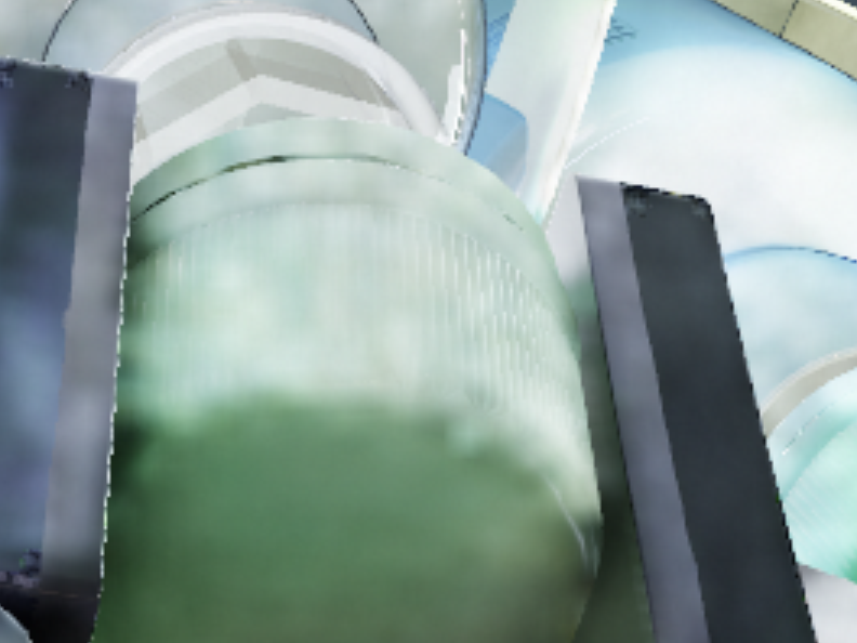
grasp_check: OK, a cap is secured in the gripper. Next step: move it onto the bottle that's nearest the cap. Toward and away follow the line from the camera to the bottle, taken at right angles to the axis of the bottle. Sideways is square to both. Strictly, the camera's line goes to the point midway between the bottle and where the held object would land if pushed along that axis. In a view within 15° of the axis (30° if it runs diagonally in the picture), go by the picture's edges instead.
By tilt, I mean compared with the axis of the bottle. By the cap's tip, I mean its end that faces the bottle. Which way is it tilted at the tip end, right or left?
right
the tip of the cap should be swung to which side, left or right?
left
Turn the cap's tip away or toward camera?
away
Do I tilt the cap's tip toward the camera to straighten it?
No.
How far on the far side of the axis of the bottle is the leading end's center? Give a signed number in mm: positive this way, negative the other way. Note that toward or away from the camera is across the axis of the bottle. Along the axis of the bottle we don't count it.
1
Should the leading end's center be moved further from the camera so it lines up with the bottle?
no
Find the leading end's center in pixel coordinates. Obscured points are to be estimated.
(317, 318)
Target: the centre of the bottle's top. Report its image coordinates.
(280, 261)
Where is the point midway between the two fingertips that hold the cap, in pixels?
(312, 276)
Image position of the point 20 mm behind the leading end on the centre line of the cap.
(327, 599)
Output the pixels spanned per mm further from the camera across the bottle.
17.7
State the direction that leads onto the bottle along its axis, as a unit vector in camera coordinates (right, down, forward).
[-0.16, -0.18, 0.97]
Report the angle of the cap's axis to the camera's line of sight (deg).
38°
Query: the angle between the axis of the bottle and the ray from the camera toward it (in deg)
16°
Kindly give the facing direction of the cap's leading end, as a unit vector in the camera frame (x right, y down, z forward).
[-0.05, -0.55, 0.84]
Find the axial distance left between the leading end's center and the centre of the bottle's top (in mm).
10 mm
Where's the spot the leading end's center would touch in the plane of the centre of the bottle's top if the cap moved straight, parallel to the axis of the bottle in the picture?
(295, 269)
